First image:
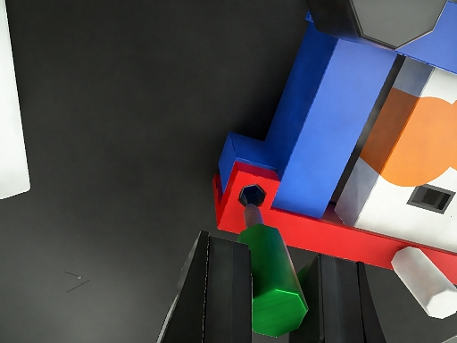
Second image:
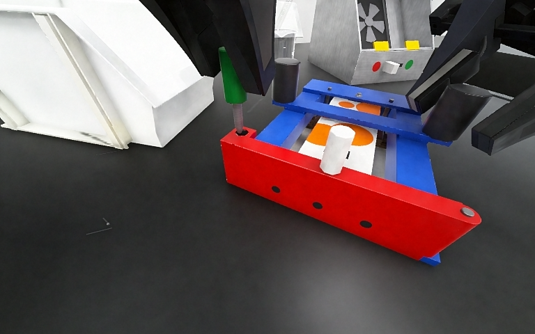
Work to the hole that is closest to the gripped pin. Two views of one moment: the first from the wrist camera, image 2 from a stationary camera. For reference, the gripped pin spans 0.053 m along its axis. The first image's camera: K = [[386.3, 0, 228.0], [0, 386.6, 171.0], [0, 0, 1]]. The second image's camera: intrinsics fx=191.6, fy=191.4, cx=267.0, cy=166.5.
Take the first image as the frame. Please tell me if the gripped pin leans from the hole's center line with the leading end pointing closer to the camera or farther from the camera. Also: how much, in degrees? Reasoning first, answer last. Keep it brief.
If it were straight, the gripped pin would be seen about 29° from end-on
It's seen about 28° from end-on
Its tail end leans 29 - 28 = 1° closer to the camera, so its leading end points farther from the camera
Answer: 1° farther
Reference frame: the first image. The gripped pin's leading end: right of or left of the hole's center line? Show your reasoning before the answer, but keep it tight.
Leading end at (250, 206), hole at (252, 196)
Gap along the axis ≈ 1.7 mm
Pushed straight in, it lands at (249, 204)
Its miss has a component of 4.7 px left
Scale that way ≈ 2.81 px/mm
Offset = 4.7 / 2.81 = 1.7 mm
Answer: Left
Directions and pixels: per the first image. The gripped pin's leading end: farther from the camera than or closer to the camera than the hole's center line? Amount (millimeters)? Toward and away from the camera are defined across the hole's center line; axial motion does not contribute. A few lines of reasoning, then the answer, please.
The first image: leading end at (250, 206), hole at (252, 196)
The second image: leading end at (239, 132), hole at (242, 132)
Let g be the gap along the axis, d the offset away from the first image's camera, and s the offset to the right in the first image
s ≈ -1.7 mm
In the first image it looks 3.3 mm out along the axis: 0.46 g + 0.89 d + 0.01 s = 3.3
In the second image it looks -0.1 mm out along the axis: 0.85 g - 0.52 d = -0.1
Solving: g = 1.6 mm, d = 2.9 mm
Answer: 2.9 mm farther
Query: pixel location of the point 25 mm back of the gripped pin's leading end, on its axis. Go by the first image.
(259, 246)
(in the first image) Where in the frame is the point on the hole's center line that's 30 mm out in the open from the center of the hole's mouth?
(266, 243)
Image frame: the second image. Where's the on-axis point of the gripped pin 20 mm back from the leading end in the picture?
(237, 106)
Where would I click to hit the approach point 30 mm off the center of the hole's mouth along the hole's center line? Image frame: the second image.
(239, 91)
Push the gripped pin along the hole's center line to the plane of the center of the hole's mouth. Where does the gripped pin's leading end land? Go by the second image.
(239, 134)
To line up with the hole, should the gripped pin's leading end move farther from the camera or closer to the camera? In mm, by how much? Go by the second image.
2.8 mm farther
